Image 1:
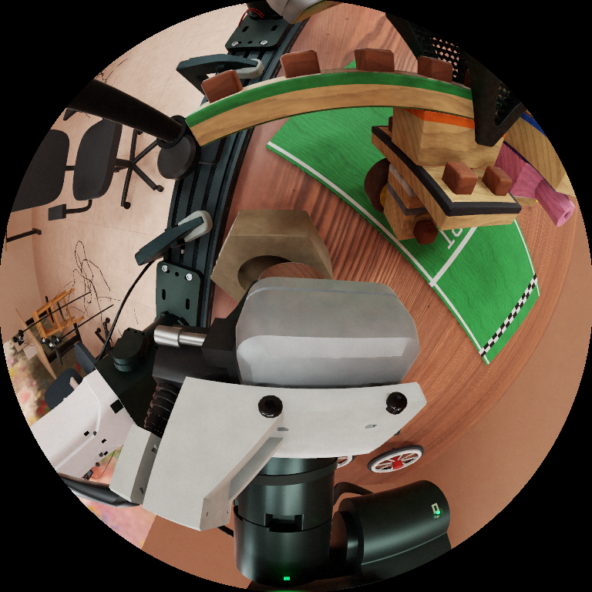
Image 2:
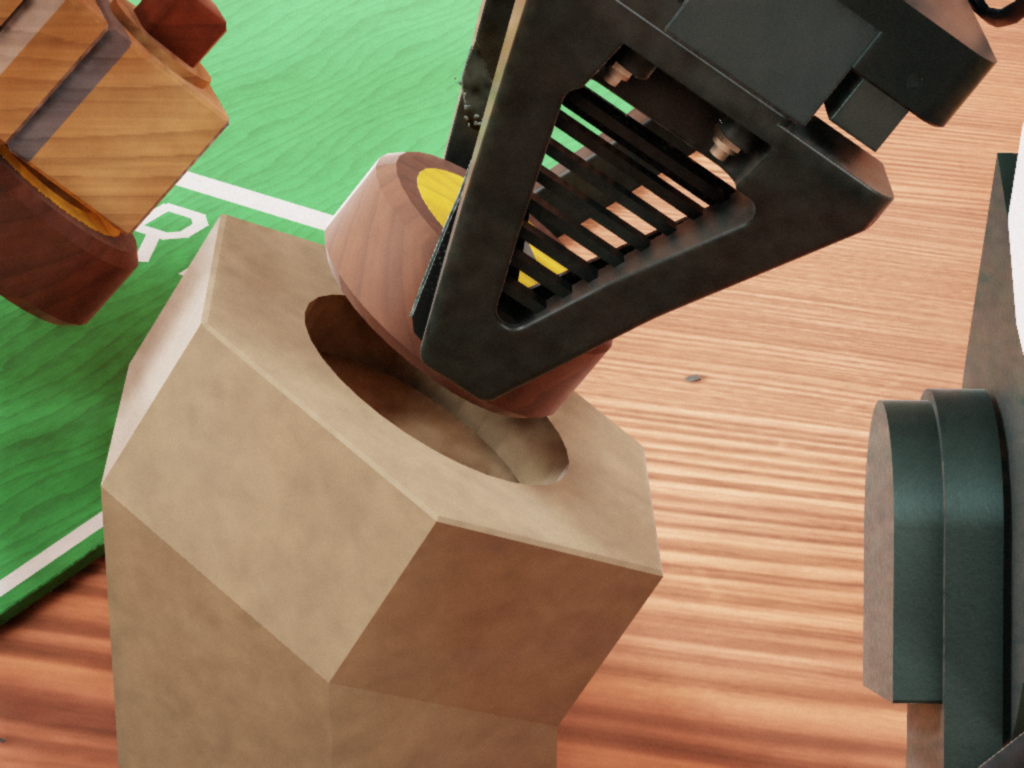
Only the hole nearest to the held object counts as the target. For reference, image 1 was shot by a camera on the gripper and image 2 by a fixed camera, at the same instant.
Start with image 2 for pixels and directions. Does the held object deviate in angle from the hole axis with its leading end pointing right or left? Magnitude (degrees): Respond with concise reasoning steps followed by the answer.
Leading end at (435, 326)
10 mm back along its center line: (469, 284)
If it were straight, that would be at (464, 280)
The difference has a component of 6.0 px right
At about 5.73 px/mm, that's 6.0 / 5.73 = 1.0 mm
Its back end leans asin(1.0 / 10) = 6° that way, so its leading end points left
Final answer: Left, 6 degrees
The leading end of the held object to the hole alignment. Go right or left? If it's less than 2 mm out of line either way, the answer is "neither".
Right
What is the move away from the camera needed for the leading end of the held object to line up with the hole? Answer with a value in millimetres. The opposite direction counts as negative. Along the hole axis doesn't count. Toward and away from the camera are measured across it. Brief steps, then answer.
Image 2: leading end at (435, 326), hole at (438, 387)
Image 1: leading end at (292, 282), hole at (270, 280)
Let g be the gap along the axis, d the offset away from image 2's camera, and s the offset to the right in image 2
s ≈ -6.3 mm
In image 2 it looks 8.8 mm out along the axis: 0.94 g + 0.34 d = 8.8
In image 1 it looks 17.0 mm across the axis (right is positive): 1.0 d - 0.1 s = 17.0
Solving: g = 3.4 mm, d = 16.4 mm
Final answer: -16.4
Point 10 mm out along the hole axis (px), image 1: (269, 290)
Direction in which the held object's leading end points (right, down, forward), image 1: [0.03, -0.85, 0.52]
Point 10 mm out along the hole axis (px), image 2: (468, 341)
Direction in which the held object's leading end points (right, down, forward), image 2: [-0.61, 0.73, 0.32]
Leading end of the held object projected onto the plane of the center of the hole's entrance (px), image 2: (425, 341)
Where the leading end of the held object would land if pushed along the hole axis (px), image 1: (292, 278)
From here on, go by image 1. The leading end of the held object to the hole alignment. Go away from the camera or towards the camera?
Away
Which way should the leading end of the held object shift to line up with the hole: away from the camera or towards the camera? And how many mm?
Away, 3.5 mm
